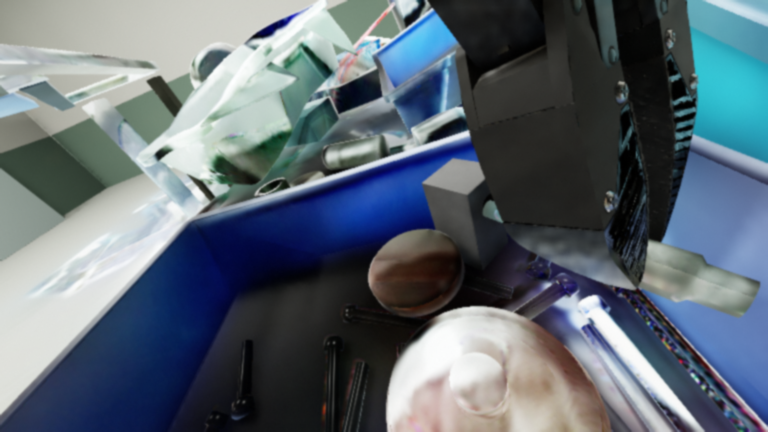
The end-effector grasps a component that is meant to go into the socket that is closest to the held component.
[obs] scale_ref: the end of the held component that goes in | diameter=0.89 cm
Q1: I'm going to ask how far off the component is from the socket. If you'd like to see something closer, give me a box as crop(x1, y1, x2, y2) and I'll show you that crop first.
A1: crop(420, 160, 520, 260)
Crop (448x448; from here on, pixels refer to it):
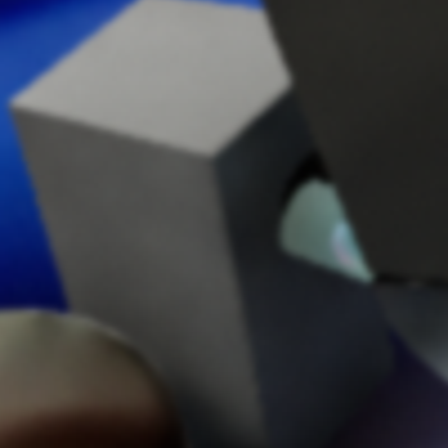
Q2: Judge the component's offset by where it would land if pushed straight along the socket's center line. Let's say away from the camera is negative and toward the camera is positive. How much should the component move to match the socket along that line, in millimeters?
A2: -5.8 mm
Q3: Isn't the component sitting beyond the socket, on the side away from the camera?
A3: No
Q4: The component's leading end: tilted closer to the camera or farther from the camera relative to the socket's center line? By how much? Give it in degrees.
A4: closer, 3.2 degrees
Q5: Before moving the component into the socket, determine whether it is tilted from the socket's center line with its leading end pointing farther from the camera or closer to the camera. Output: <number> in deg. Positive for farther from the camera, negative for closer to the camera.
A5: -3.2
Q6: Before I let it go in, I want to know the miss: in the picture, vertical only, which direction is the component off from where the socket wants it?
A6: Down
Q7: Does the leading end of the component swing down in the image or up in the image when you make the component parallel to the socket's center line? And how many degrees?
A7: down, 3.3 degrees
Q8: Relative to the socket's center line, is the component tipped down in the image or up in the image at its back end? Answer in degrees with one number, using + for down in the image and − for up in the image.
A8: 3.3
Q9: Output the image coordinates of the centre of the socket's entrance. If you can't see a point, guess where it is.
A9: (312, 199)
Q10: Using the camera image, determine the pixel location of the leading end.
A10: (302, 216)
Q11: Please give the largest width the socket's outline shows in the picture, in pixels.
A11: 109 px
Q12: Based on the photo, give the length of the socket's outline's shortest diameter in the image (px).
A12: 56 px
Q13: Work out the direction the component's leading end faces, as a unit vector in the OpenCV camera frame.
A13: [-0.63, -0.33, 0.70]
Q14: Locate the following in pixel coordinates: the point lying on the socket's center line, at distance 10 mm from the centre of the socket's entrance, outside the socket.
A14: (390, 220)
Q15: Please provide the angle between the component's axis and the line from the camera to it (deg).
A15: 63.9 degrees
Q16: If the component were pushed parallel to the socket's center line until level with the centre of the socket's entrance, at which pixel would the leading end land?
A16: (282, 211)
